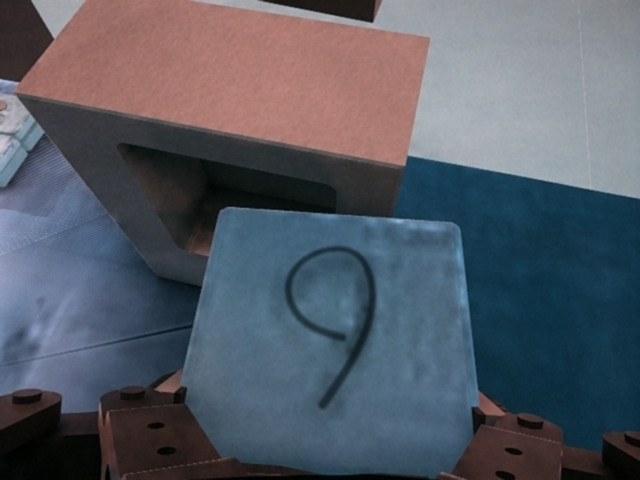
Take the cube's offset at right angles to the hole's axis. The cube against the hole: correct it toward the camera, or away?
away
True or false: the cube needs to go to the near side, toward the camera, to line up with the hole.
False
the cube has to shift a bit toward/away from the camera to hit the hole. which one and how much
away, 11.3 mm
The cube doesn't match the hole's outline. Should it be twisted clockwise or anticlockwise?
anticlockwise
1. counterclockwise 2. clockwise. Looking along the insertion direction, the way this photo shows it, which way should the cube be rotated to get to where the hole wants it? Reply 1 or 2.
1
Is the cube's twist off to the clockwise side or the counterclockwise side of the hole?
clockwise
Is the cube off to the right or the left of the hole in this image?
The right
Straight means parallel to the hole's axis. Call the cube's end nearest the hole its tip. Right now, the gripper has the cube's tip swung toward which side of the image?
Left
